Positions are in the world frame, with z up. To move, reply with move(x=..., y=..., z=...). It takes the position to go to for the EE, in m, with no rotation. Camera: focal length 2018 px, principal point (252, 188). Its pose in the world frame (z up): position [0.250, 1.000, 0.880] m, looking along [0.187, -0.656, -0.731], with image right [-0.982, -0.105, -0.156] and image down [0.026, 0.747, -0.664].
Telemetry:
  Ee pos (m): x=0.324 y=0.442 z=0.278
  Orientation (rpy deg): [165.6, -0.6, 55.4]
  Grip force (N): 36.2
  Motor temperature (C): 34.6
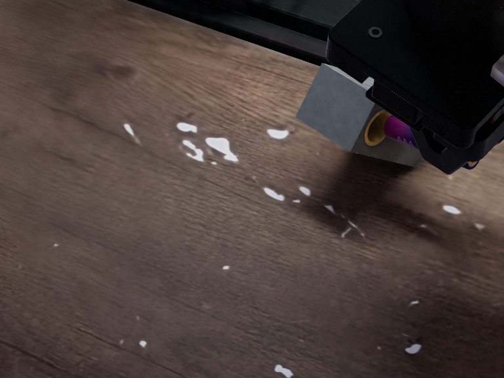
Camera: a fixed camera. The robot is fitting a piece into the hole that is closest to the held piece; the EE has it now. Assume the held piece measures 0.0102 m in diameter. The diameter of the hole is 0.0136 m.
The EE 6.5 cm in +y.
move(x=0.324, y=0.507, z=0.278)

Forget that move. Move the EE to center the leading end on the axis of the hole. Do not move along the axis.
move(x=0.328, y=0.446, z=0.280)
